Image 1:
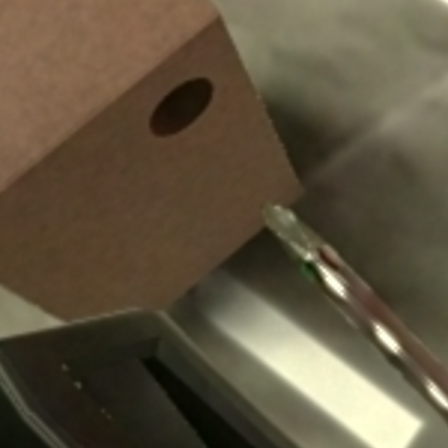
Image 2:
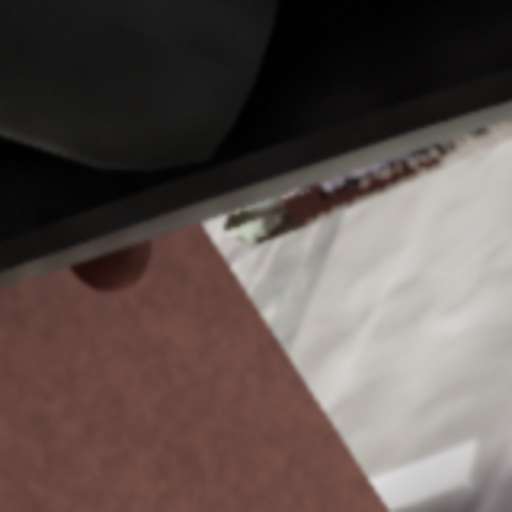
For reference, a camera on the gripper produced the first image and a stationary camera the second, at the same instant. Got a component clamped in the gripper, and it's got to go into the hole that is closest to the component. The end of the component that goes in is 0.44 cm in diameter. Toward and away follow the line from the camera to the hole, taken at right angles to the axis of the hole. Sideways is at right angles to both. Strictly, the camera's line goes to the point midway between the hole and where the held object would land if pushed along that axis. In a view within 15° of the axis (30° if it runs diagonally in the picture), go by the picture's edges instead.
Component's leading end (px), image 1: (264, 204)
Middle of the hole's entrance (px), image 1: (181, 107)
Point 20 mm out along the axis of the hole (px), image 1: (281, 222)
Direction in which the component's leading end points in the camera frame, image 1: [-0.66, -0.70, 0.27]
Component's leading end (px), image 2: (228, 229)
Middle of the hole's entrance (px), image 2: (105, 236)
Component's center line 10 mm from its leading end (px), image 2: (305, 195)
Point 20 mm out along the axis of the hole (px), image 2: (239, 184)
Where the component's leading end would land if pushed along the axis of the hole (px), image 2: (125, 266)
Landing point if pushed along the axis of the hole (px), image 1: (188, 118)

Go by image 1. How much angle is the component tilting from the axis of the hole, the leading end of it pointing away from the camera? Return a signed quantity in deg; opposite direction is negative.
2.1

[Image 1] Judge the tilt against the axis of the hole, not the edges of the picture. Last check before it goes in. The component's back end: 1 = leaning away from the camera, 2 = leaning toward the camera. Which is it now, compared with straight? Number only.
2

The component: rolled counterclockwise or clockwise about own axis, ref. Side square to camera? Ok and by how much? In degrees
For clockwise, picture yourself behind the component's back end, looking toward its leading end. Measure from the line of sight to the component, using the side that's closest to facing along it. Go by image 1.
Hard to tell from this view: somewhere between 37.0° clockwise and 3.0° counterclockwise. A closer look or another angle would help.

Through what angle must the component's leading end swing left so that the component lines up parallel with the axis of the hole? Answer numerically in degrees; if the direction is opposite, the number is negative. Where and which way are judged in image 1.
-2.2

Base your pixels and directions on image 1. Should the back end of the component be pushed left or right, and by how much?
Left, 2.2°

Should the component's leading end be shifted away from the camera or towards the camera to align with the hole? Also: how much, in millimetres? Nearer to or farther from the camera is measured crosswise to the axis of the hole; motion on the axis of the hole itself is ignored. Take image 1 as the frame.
3 mm towards

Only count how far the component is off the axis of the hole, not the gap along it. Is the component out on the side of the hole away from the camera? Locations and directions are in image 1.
Yes

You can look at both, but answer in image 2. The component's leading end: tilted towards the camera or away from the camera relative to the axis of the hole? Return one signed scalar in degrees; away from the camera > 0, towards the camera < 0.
-1.3
